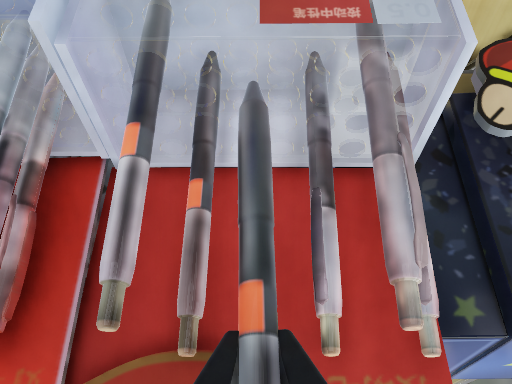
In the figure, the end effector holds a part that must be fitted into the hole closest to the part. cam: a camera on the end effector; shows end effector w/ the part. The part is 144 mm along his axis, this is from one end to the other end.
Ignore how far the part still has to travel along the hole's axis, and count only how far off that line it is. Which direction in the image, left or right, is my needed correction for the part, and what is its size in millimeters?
Left, 5 mm
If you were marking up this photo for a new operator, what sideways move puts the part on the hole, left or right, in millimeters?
Left, 5 mm
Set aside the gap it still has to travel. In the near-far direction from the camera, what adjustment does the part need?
Move it farther from the camera.
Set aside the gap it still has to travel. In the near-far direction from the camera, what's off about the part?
It's too near the camera.
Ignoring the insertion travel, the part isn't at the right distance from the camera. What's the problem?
It's too close to the camera.
